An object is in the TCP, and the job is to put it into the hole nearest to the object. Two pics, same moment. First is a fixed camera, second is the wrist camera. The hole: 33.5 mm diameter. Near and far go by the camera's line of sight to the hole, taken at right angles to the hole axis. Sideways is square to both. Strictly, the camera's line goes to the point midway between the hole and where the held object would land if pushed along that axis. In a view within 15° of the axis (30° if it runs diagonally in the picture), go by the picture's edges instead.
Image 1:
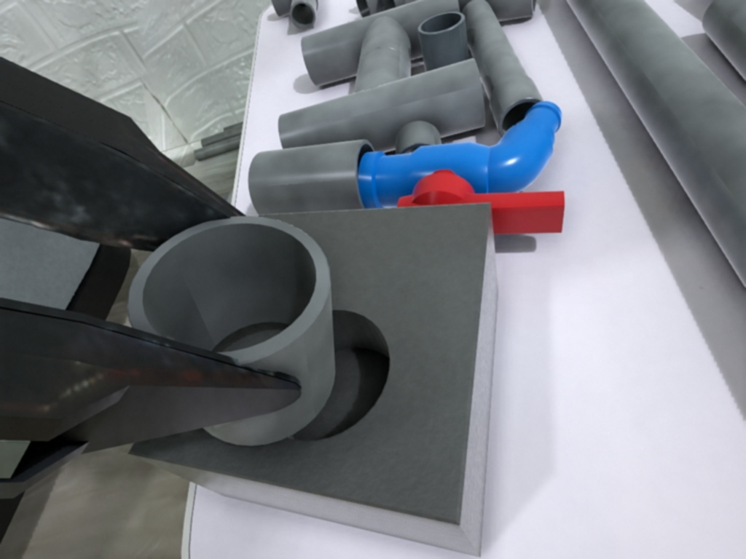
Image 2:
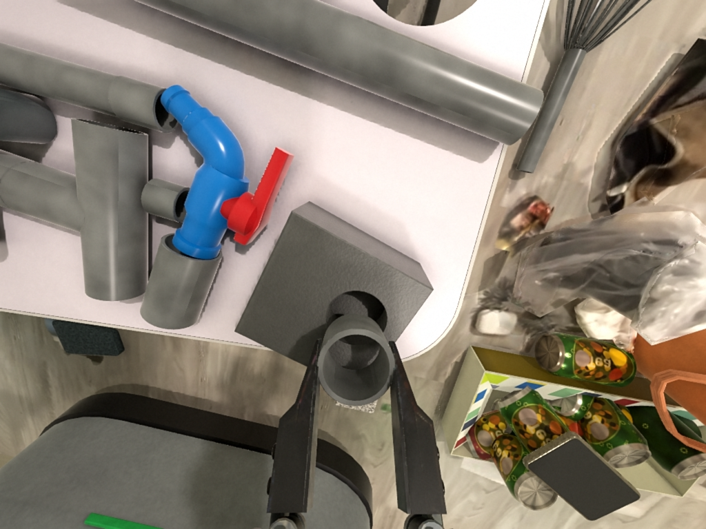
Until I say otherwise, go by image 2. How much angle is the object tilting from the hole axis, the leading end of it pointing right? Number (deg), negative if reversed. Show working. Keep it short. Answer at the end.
Leading end at [354, 343]
30 mm back along its center line: [355, 365]
If it were straight, that would be at [350, 384]
The difference has a component of 3.7 px right
At about 2.31 px/mm, that's 3.7 / 2.31 = 1.6 mm
Its back end leans asin(1.6 / 30) = 3° that way, so its leading end points left
Answer: -3

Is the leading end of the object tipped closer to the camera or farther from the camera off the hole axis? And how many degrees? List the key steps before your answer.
If it were straight, the object would be seen about 35° from end-on
It's seen about 17° from end-on
Its back end leans 35 - 17 = 18° closer to the camera, so its leading end points farther from the camera
Answer: farther, 18°

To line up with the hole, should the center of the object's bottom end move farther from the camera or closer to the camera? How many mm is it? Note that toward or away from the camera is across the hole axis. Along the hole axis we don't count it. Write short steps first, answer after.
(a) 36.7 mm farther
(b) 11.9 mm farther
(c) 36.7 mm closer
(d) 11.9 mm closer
Image 2: leading end at [354, 343], hole at [356, 318]
Image 1: leading end at [262, 372], hole at [320, 368]
Let g be the gap along the axis, d the offset away from image 2's camera, and s the offset to the right in image 2
s ≈ 0.0 mm
In image 2 it looks 13.2 mm out along the axis: 0.5 g + 0.87 d = 13.2
In image 1 it looks -10.7 mm across the axis (right is positive): -0.9 d - 0.44 s = -10.7
Solving: g = 5.7 mm, d = 11.9 mm
Answer: d
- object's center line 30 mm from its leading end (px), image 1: [235, 290]
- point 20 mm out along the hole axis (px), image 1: [284, 322]
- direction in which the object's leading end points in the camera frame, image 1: [-0.04, 0.65, 0.76]
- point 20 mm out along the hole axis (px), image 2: [354, 340]
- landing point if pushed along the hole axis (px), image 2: [354, 337]
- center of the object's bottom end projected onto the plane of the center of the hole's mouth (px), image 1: [274, 383]

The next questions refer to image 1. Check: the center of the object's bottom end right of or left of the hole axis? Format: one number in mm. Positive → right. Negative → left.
-10.2

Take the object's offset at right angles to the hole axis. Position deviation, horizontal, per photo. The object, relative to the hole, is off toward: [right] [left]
Left
